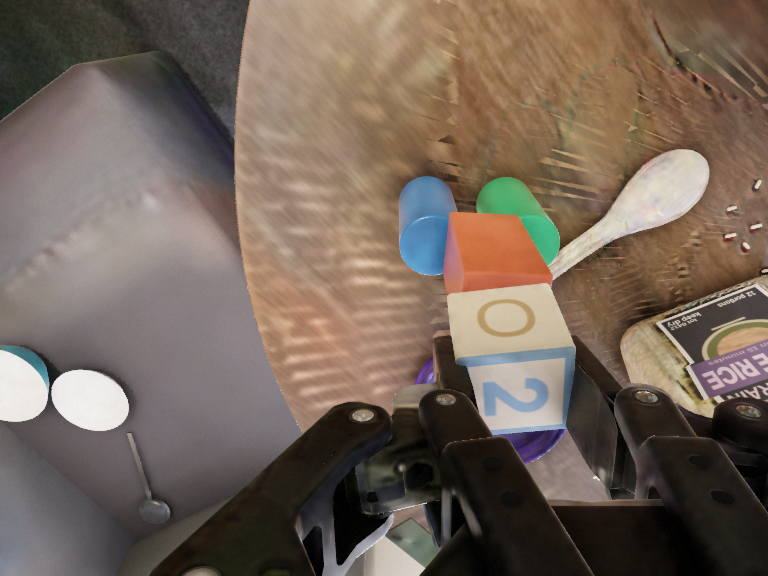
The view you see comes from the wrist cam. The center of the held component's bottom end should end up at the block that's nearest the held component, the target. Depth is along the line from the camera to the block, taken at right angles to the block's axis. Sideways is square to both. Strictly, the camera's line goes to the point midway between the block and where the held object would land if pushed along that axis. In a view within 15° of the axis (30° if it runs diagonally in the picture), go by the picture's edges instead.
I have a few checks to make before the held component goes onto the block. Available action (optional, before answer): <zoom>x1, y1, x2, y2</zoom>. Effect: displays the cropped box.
<zoom>340, 230, 580, 470</zoom>
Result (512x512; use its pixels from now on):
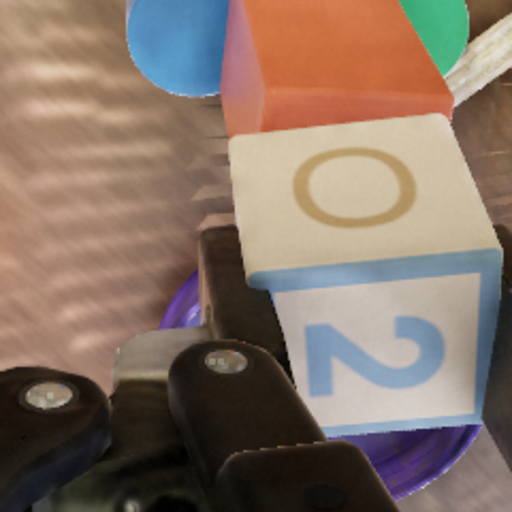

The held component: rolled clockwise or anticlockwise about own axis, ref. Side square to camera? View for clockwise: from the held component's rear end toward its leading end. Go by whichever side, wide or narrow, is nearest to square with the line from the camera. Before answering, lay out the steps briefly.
Across its leading end, its midline runs from (235, 216) to (444, 194)
Square to the camera, that would run from (237, 229) to (443, 181)
So it's rolled about 9° clockwise
Final answer: Clockwise

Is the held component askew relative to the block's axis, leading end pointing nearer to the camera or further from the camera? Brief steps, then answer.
If it were straight, the held component would be seen about 33° from end-on
It's seen about 39° from end-on
Its rear end leans 39 - 33 = 6° further from the camera, so its leading end points nearer to the camera
Final answer: Nearer

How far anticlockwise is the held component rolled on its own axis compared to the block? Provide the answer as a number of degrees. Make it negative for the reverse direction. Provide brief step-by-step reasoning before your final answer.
Across its leading end, its midline runs from (235, 216) to (444, 194)
Matched to the block, that would run from (235, 201) to (442, 210)
So it's rolled about 11° anticlockwise
Final answer: 11

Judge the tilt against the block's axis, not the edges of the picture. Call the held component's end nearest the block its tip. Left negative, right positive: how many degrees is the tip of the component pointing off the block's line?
2°

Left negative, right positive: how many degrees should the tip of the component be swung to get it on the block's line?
-2°

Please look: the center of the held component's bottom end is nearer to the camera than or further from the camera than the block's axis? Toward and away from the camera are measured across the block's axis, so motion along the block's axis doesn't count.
Nearer

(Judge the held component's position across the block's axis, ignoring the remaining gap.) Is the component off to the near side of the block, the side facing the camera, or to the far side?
near

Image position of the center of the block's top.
(348, 175)

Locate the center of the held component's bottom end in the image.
(338, 205)

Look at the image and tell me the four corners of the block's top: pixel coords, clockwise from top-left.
(266, 86), (459, 96), (424, 257), (246, 248)

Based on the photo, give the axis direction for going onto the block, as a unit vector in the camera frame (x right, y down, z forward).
[0.02, -0.46, 0.89]

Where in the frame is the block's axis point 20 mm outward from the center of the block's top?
(372, 243)

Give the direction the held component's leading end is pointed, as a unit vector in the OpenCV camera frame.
[0.02, -0.56, 0.83]

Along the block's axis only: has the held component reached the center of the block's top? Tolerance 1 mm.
No

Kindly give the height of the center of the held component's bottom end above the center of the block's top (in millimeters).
14.9 mm

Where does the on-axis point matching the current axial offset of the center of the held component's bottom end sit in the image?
(366, 225)

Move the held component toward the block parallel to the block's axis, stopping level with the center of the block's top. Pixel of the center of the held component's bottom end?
(323, 157)

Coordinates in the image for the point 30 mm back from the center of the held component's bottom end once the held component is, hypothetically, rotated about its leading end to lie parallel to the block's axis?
(379, 330)
